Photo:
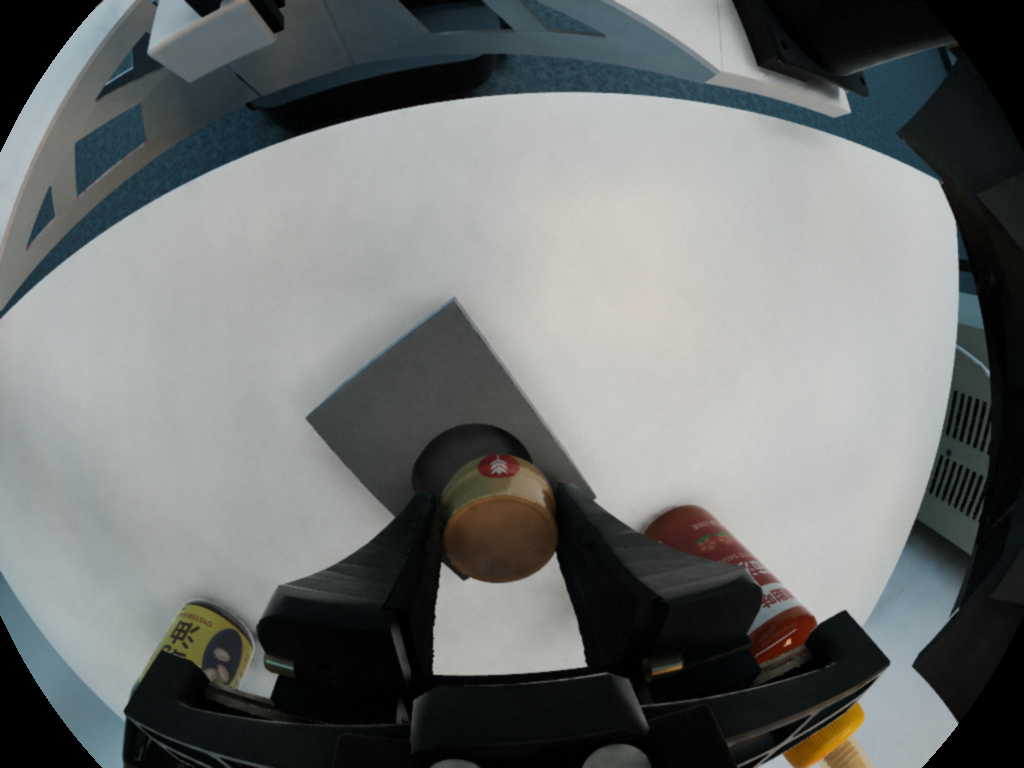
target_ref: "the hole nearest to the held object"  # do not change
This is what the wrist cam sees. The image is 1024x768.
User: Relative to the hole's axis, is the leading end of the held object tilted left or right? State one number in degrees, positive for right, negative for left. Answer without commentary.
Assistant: 3

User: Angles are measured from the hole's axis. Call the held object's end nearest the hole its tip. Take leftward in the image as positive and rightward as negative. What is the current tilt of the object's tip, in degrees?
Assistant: -3°

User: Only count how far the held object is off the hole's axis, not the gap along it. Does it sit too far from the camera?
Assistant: Yes.

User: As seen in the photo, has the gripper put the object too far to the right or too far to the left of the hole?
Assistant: It has put it too far to the right.

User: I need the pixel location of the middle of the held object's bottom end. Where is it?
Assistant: (497, 502)

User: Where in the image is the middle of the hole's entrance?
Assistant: (474, 482)

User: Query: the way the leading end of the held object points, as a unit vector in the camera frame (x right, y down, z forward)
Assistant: [-0.08, -0.25, 0.96]

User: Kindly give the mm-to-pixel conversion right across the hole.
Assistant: 3.1

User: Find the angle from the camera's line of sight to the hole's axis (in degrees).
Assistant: 29°

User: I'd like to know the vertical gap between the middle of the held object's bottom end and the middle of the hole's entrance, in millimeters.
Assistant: 3.4 mm

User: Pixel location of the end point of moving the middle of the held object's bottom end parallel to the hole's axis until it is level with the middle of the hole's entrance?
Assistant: (496, 497)

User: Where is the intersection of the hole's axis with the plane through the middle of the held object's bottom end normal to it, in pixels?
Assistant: (474, 487)

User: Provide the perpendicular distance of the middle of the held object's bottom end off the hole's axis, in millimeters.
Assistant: 9.4 mm
